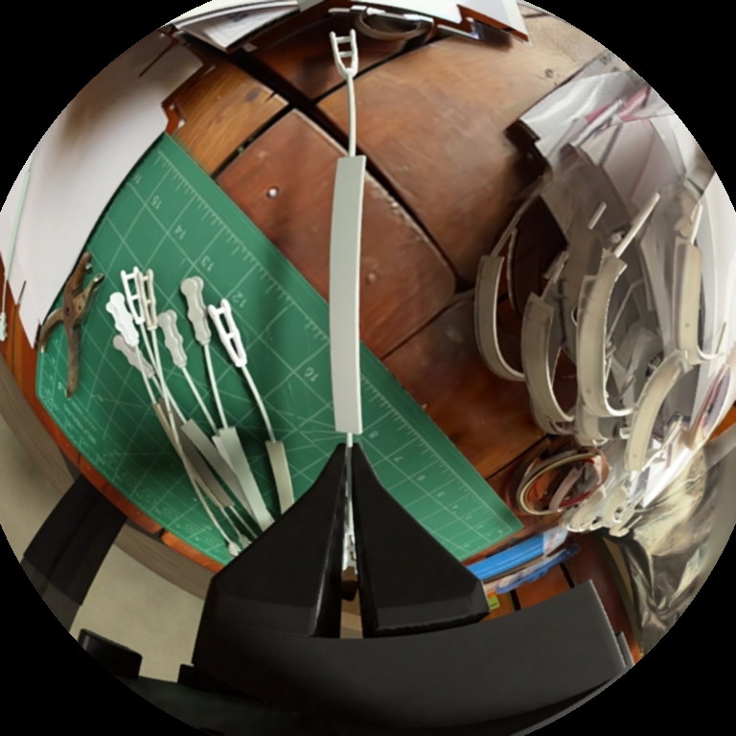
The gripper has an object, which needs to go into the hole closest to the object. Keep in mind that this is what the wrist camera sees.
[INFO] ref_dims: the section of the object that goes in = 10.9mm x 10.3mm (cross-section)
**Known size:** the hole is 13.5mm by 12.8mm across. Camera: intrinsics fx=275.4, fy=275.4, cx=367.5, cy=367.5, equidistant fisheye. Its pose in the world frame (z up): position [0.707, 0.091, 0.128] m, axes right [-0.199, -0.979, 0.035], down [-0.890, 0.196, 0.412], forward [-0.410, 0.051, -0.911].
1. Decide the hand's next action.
Swing the object's rear end 12 deg nearer to the camera, pivoting on its leading end. Twist it 4 deg anticlockwise, as seen from its rear end. Move the object 6 mm to the left and 5 mm nearer to the camera. Then push it straight in.

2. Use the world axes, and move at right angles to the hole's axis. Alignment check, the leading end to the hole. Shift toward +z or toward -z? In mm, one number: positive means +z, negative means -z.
6

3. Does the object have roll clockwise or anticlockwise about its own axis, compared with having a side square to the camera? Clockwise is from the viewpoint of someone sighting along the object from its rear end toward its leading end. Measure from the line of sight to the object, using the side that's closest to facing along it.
clockwise

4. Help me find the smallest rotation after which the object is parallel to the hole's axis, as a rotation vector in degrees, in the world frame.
[-2, -11, -1]

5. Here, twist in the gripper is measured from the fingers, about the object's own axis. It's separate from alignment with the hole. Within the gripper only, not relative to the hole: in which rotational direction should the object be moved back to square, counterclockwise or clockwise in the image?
Counterclockwise

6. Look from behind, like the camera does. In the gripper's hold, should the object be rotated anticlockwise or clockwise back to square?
It should be rotated anticlockwise by 23 degrees.

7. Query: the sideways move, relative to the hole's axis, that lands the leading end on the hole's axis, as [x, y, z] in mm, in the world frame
[1.0, 5.1, 6.3]

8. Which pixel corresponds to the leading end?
[353, 568]

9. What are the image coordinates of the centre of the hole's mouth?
[345, 588]

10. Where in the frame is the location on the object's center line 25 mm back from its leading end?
[350, 538]

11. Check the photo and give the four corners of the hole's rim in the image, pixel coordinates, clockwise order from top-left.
[338, 576], [360, 581], [353, 602], [330, 595]

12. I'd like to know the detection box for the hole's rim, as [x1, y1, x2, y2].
[330, 576, 360, 602]

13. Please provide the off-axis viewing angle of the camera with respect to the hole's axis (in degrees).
20 deg

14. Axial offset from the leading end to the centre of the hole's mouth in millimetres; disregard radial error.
17 mm

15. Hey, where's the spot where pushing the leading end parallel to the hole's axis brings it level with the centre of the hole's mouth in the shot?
[355, 579]
